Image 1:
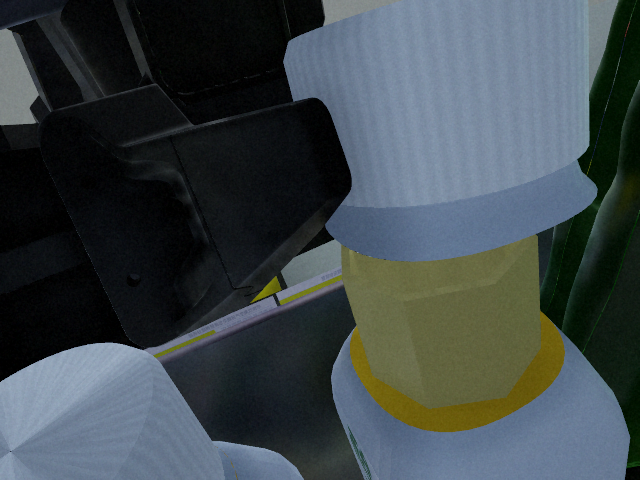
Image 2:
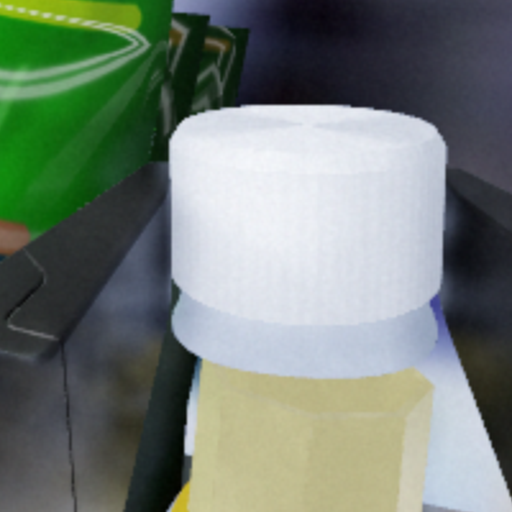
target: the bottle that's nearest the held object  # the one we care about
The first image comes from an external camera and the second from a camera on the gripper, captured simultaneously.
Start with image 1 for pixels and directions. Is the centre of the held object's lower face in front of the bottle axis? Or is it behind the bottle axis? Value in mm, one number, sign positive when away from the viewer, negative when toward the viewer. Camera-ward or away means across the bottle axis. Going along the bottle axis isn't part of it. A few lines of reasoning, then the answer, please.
Image 1: bottom at (445, 200), bottle at (428, 237)
Image 2: bottom at (303, 310), bottle at (315, 366)
Let g be the gap along the axis, d the offset away from image 1's camera, and s the offset to the right in image 1
s ≈ 3.4 mm
In image 1 it looks 5.0 mm out along the axis: 0.85 g + 0.53 d - 0.01 s = 5.0
In image 2 it looks 7.0 mm out along the axis: 0.93 g - 0.32 d + 0.18 s = 7.0
Solving: g = 6.5 mm, d = -1.0 mm
=> -1.0
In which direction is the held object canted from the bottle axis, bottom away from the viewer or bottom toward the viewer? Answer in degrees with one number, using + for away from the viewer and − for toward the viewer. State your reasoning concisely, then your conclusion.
If it were straight, the held object would be seen about 62° from end-on
It's seen about 70° from end-on
Its top leans 70 - 62 = 8° away from the viewer, so its bottom points toward the viewer
=> -8
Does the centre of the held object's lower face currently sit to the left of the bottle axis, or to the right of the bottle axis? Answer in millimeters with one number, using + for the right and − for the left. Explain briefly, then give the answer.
Bottom at (445, 200), bottle at (428, 237)
Gap along the axis ≈ 6.6 mm
Pushed straight on, it lands at (450, 236)
Its miss has a component of 21.9 px to the right
Scale that way ≈ 6.5 px/mm
Offset = 21.9 / 6.5 = 3.4 mm
=> 3.4
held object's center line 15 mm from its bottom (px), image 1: (430, 98)
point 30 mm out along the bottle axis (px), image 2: (337, 148)
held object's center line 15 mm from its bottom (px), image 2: (304, 206)
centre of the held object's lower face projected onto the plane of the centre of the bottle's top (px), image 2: (298, 357)
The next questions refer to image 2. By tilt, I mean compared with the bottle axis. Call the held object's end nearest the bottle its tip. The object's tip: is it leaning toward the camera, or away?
away
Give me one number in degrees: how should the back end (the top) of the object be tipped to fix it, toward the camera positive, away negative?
-7°
